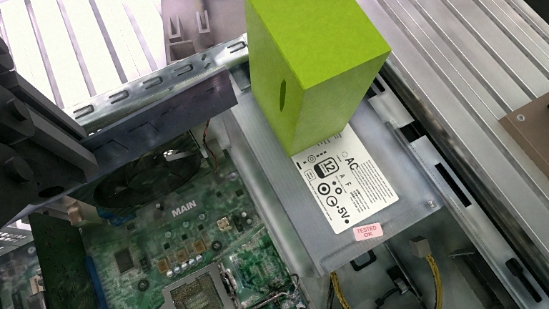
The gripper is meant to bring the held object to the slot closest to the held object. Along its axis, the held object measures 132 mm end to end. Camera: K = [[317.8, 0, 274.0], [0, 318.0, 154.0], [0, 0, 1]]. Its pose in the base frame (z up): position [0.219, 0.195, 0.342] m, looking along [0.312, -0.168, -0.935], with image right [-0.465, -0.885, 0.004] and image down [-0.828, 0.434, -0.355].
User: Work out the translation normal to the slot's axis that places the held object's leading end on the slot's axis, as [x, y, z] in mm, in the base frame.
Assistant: [-4.0, 0.0, -17.3]
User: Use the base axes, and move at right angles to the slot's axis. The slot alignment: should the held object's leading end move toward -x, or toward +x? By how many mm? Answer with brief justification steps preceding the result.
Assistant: Move toward the bottom of the picture ≈ 12.1 mm, along [-0.87, 0.00, -0.50]
Move further from the camera ≈ 13.0 mm, along [0.50, 0.00, -0.87]
x: 12.1 × -0.87 + 13.0 × 0.5 = -4.0 mm
Final answer: -x, 4.0 mm
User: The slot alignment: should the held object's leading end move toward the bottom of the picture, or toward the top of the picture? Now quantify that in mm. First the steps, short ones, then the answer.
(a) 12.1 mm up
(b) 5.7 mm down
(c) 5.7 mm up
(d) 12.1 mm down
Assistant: Leading end at (232, 87), slot at (282, 97)
Gap along the axis ≈ 20.6 mm
Pushed straight in, it lands at (278, 66)
Its miss has a component of 29.0 px toward the top of the picture
Scale that way ≈ 2.39 px/mm
Offset = 29.0 / 2.39 = 12.1 mm
Final answer: d
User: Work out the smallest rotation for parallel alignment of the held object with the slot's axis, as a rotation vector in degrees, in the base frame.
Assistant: [5, 0, -1]
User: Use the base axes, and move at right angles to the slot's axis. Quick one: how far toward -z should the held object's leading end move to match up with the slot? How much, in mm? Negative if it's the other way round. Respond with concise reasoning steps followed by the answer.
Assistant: Move toward the bottom of the picture ≈ 12.1 mm, along [-0.87, 0.00, -0.50]
Move further from the camera ≈ 13.0 mm, along [0.50, 0.00, -0.87]
z: 12.1 × -0.5 + 13.0 × -0.87 = -17.4 mm
Final answer: 17.4
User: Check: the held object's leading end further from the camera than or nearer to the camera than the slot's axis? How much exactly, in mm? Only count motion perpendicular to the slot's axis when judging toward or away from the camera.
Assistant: nearer, 13.0 mm
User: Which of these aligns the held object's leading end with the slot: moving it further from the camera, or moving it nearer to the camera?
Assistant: further
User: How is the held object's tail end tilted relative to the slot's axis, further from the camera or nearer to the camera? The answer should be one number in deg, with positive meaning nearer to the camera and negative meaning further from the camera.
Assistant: -3
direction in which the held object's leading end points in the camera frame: [0.87, -0.48, 0.10]
